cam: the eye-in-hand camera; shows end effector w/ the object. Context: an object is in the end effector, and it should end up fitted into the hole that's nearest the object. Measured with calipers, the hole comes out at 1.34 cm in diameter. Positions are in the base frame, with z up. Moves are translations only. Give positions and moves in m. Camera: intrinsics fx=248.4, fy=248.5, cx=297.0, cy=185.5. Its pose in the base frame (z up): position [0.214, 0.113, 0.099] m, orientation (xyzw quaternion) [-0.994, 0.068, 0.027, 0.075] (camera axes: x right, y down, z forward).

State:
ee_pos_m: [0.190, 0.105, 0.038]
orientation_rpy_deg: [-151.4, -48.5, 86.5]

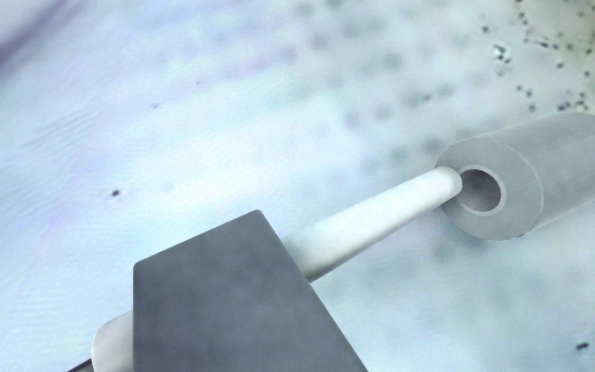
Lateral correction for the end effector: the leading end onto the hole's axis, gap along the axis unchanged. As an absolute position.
[0.192, 0.100, 0.041]

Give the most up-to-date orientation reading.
[-151.4, -48.5, 86.5]
